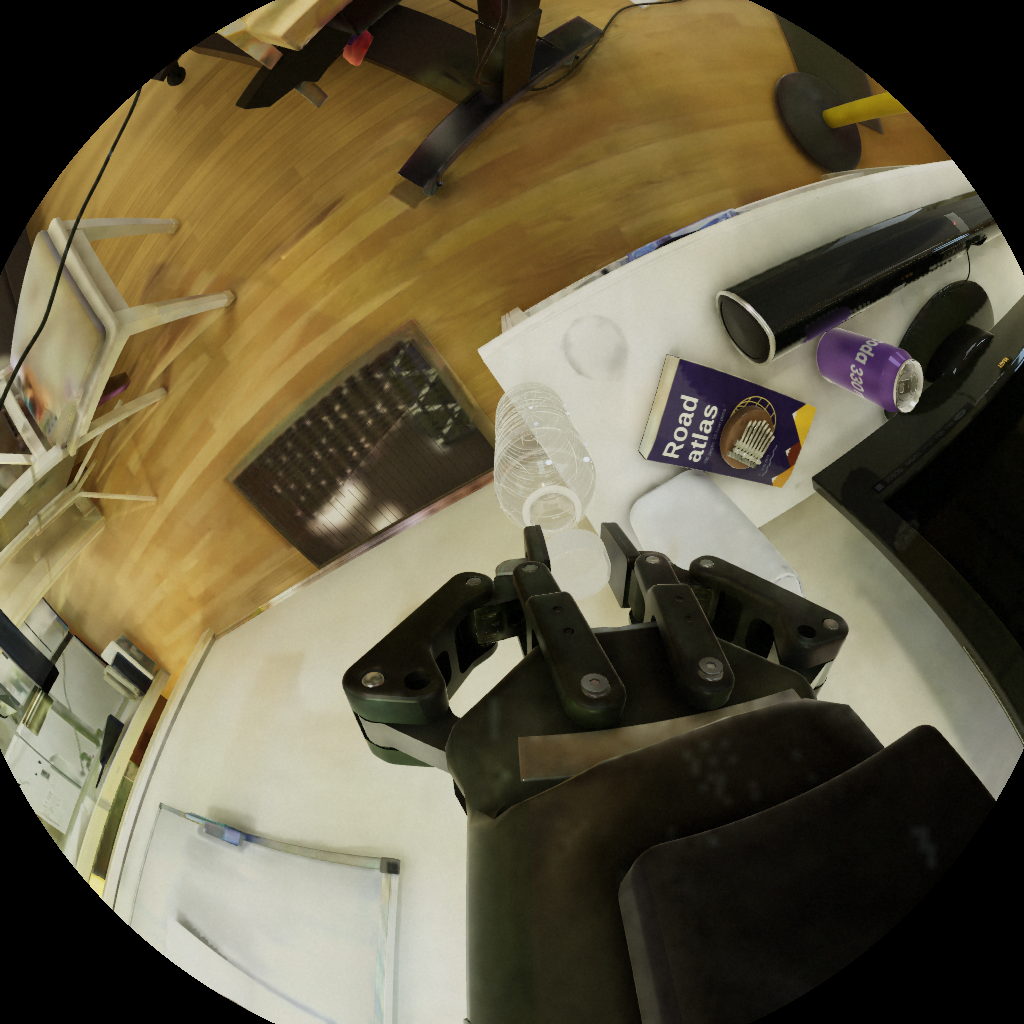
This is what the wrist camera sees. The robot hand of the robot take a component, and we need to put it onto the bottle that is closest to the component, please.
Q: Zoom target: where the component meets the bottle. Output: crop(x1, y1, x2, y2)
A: crop(490, 450, 660, 620)
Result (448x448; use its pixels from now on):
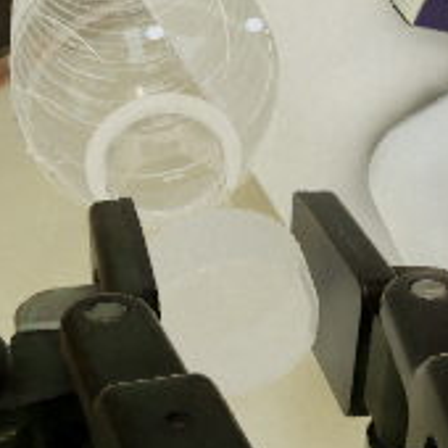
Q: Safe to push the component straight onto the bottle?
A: No. Move the component 0.0049 m left and 0.0053 m to the far side. Then push it straight on.
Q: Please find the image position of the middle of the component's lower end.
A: (217, 280)
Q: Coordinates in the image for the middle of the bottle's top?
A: (171, 200)
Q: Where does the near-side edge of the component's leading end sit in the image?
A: (202, 209)
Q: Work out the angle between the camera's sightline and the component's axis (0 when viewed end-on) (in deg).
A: 40
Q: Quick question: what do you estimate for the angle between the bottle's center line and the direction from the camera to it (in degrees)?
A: 35
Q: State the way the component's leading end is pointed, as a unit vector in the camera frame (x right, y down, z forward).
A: [-0.03, -0.53, 0.85]
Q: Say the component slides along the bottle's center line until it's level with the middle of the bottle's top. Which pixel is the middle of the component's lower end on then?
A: (191, 172)
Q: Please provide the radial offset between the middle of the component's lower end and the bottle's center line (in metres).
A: 0.0072
